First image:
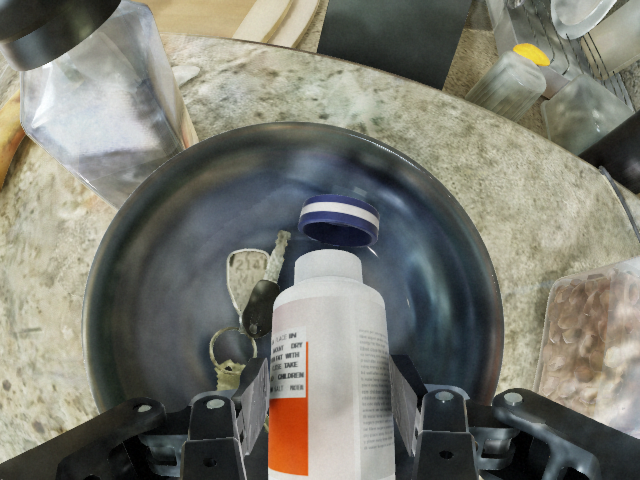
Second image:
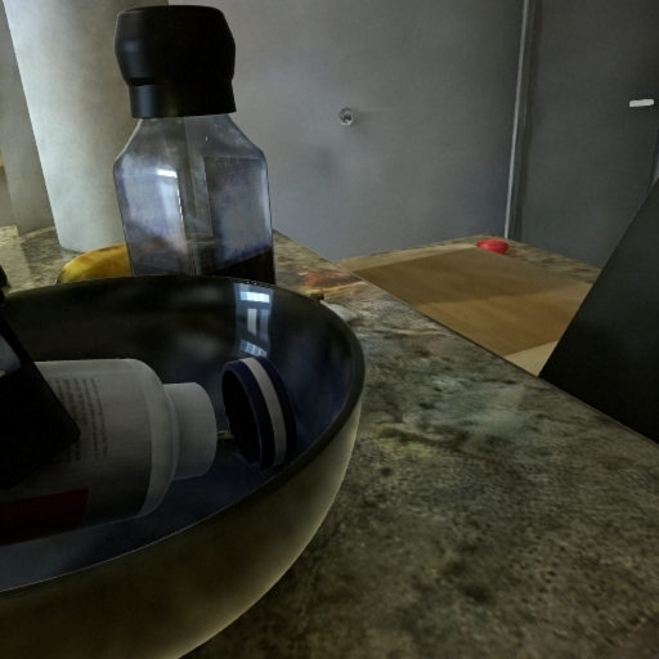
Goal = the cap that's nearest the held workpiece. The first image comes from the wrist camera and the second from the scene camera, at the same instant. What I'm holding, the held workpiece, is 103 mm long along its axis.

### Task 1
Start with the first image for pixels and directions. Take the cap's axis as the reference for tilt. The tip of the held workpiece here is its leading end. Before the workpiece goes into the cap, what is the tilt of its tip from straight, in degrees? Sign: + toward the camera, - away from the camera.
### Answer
-16°
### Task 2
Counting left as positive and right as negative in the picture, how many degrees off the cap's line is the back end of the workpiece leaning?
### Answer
-10°
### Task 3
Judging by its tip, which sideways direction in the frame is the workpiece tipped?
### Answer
Left
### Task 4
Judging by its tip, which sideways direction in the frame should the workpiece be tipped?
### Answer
Right
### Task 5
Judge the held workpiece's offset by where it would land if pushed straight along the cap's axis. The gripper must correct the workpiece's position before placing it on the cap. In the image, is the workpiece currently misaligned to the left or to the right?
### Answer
To the left
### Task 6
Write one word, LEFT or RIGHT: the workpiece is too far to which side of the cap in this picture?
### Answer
LEFT
